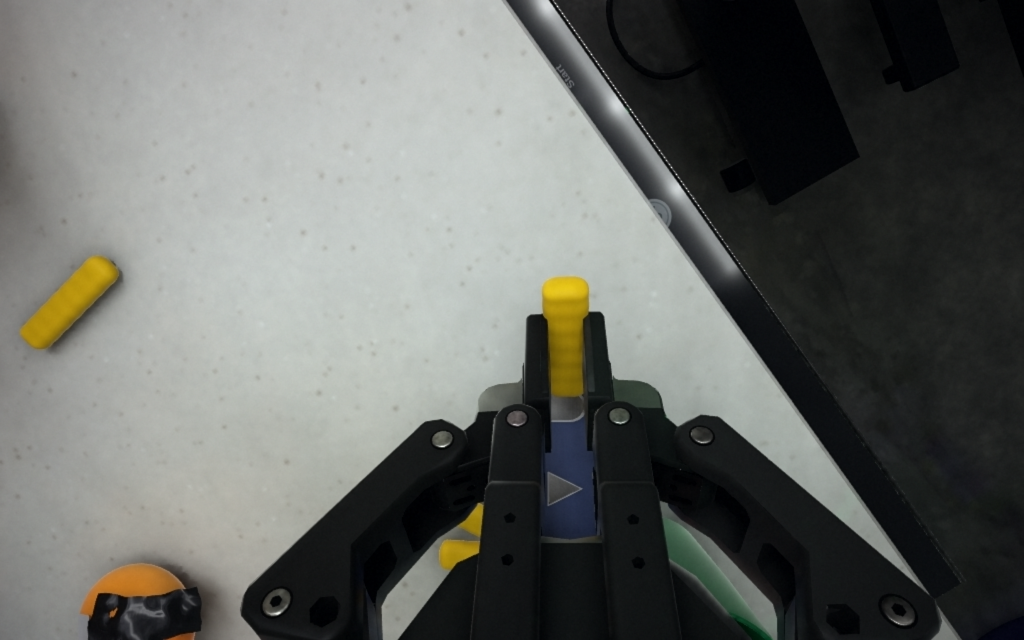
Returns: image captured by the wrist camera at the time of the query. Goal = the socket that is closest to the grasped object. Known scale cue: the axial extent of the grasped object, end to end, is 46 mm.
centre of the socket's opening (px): (558, 405)
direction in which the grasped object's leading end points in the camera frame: [0.07, 0.76, 0.65]
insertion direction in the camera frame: [0.05, 0.76, 0.65]
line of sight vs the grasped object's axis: 43°
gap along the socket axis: 10.1 mm
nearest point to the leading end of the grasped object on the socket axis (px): (558, 385)
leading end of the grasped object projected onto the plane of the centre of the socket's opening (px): (566, 410)
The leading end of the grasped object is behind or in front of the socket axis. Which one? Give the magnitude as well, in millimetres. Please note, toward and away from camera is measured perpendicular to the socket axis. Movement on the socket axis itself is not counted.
2.2 mm in front
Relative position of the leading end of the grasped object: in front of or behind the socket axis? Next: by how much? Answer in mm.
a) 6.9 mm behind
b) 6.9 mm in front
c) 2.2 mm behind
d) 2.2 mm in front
d
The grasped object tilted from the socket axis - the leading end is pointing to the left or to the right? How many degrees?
1° right
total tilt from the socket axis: 1°
